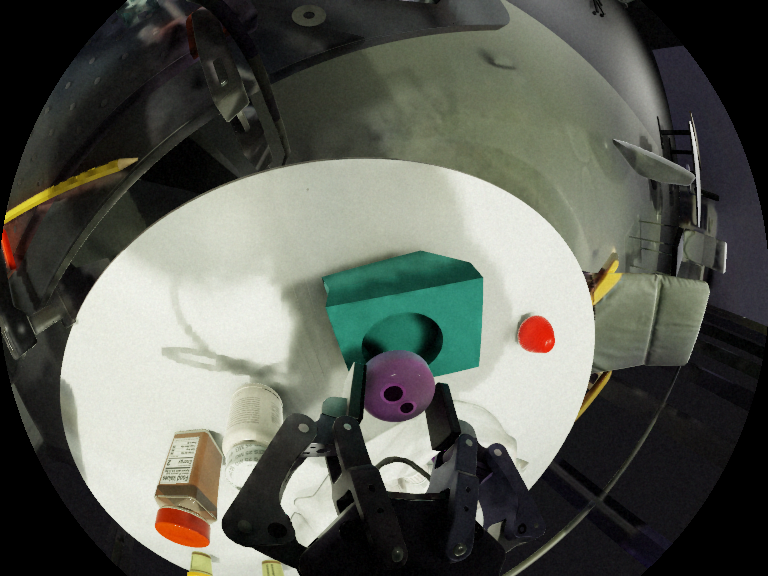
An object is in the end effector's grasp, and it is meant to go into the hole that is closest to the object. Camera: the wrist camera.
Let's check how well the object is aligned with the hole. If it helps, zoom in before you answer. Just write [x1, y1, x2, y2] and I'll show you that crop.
[280, 240, 480, 440]
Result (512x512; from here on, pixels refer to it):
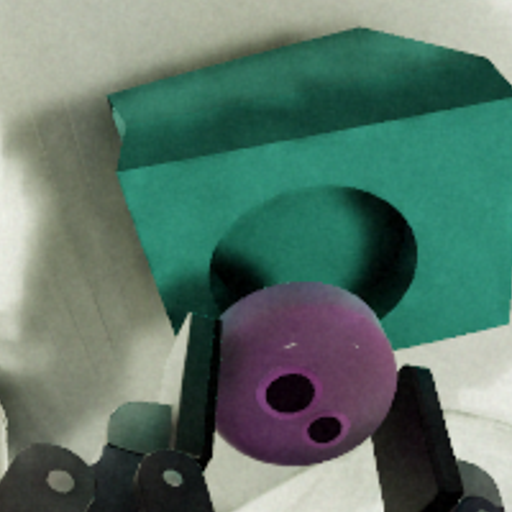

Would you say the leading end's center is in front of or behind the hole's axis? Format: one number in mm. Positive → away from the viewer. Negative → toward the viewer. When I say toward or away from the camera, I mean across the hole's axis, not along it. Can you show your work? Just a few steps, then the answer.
Leading end at (292, 361), hole at (314, 272)
Gap along the axis ≈ 13.7 mm
Pushed straight in, it lands at (287, 321)
Its miss has a component of 43.7 px away from the viewer
Scale that way ≈ 2.89 px/mm
Offset = 43.7 / 2.89 = 15.1 mm
=> 15.1

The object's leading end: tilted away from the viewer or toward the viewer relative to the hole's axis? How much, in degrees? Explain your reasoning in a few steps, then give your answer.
If it were straight, the object would be seen about 49° from end-on
It's seen about 35° from end-on
Its back end leans 49 - 35 = 14° toward the viewer, so its leading end points away from the viewer
=> 14° away

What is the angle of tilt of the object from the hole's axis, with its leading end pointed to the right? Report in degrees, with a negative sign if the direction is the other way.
-4
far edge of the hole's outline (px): (323, 343)
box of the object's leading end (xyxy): [198, 279, 384, 431]
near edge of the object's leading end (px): (276, 280)
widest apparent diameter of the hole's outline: 210 px
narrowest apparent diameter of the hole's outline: 156 px
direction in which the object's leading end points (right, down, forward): [-0.11, -0.25, 0.96]
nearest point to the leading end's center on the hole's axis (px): (321, 312)
